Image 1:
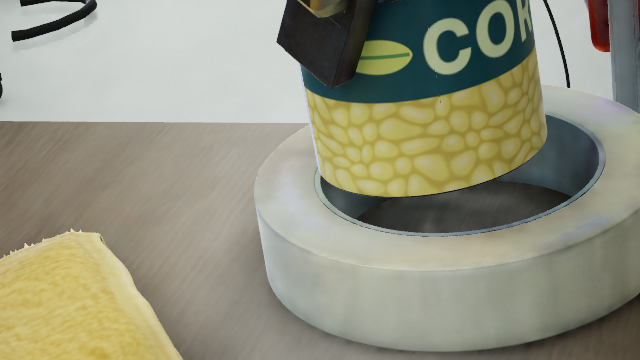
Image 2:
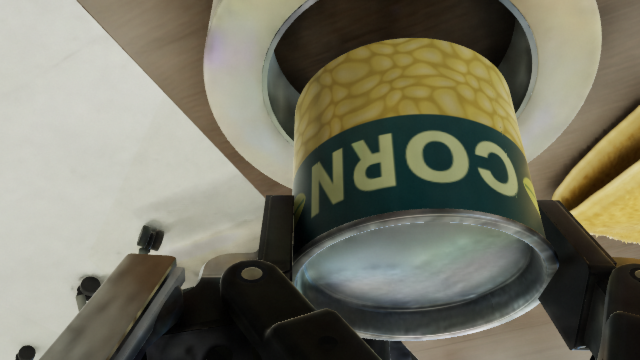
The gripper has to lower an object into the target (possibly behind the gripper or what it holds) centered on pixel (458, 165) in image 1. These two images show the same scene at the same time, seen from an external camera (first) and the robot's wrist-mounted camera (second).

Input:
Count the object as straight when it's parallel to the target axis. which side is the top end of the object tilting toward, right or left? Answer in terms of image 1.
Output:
left
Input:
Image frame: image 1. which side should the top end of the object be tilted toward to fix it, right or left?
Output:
right
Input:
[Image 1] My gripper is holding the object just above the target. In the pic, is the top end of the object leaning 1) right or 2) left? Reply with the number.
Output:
2
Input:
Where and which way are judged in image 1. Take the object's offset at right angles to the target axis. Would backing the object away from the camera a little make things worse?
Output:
Yes
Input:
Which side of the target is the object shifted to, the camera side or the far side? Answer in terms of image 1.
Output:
The far side, 4.2 mm.
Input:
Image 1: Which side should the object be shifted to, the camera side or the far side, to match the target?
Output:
The camera side, 4.2 mm.
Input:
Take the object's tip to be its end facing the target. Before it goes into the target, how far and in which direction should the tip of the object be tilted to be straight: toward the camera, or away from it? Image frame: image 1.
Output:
3° away from the camera
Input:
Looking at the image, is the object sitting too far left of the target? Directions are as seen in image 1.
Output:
Yes
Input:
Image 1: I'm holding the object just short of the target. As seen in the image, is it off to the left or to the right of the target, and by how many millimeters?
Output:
To the left, 6.7 mm
